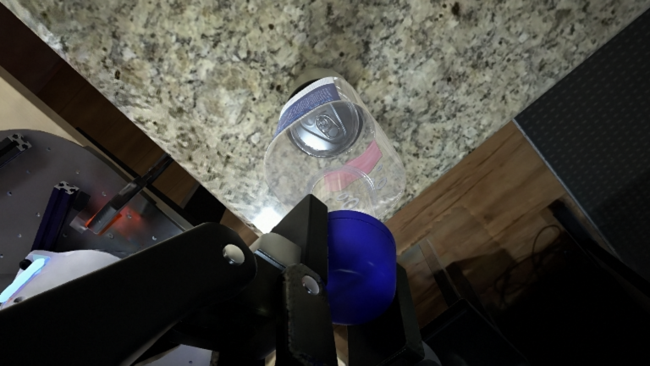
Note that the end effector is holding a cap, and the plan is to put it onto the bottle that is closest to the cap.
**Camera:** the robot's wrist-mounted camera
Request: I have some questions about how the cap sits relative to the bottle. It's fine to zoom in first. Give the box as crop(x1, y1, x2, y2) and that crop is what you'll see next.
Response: crop(240, 140, 460, 360)
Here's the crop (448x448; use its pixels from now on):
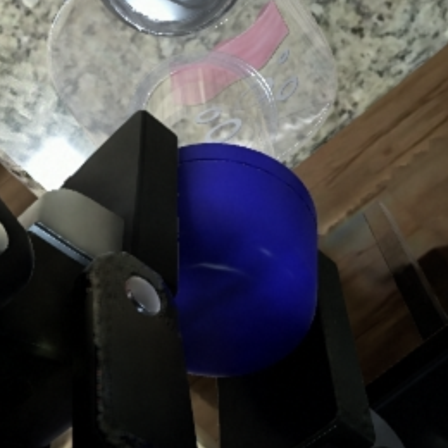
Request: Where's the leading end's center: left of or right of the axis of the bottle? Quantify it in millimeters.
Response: 0.1 mm left
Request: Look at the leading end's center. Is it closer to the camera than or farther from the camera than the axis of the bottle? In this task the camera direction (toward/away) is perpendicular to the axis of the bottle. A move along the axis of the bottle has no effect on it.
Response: closer
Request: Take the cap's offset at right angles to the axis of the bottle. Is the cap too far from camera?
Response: No
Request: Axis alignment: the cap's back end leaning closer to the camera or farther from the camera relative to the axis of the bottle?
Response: farther
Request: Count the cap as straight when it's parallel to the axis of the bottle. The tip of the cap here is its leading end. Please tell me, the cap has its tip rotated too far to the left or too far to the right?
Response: Too far to the right.
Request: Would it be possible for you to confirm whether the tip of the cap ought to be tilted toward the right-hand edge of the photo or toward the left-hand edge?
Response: It ought to be tilted toward the left-hand edge.
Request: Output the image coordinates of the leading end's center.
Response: (218, 220)
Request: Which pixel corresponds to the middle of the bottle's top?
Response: (209, 164)
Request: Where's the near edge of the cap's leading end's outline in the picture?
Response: (200, 141)
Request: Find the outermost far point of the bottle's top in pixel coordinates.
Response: (219, 223)
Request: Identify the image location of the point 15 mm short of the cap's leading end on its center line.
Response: (211, 290)
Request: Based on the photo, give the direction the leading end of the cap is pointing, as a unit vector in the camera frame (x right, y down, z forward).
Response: [0.11, -0.54, 0.83]
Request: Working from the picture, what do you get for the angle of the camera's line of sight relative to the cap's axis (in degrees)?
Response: 42
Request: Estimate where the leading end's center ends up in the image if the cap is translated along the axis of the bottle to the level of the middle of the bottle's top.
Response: (205, 145)
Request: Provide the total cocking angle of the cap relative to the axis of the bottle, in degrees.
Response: 16
